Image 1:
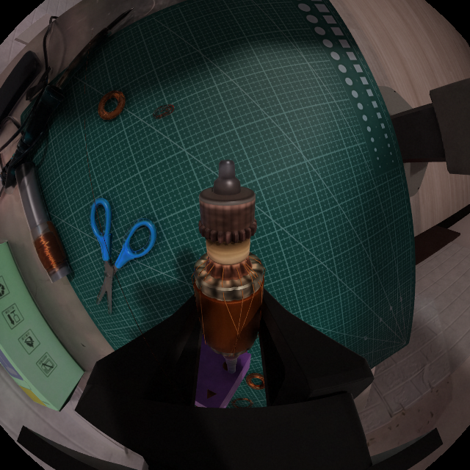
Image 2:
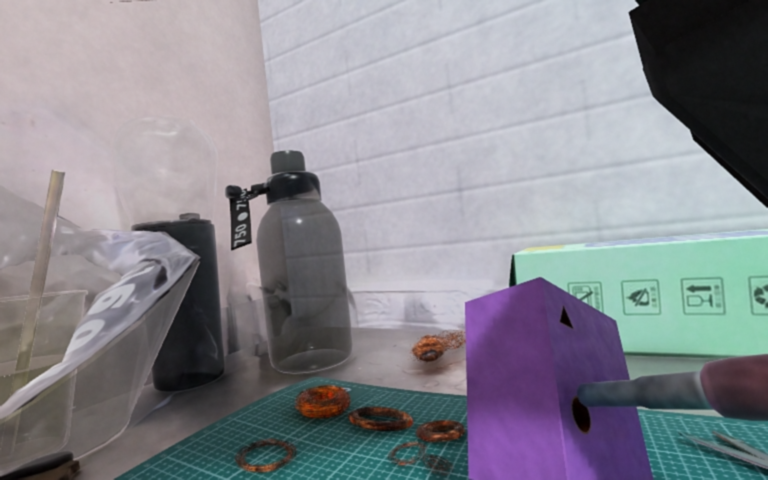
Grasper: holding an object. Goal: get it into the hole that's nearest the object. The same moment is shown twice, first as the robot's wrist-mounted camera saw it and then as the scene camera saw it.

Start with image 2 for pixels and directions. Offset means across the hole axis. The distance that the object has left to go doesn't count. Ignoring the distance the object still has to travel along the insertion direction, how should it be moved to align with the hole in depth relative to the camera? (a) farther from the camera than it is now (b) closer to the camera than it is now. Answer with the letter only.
a

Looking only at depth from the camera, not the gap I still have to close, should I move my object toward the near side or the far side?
Toward the far side.

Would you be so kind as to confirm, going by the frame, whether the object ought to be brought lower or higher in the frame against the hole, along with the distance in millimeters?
Lower, 5.1 mm

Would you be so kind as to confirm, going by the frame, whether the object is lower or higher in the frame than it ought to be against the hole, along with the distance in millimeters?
Higher, 5.1 mm

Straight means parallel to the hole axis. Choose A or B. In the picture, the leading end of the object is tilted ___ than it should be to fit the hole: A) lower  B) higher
B
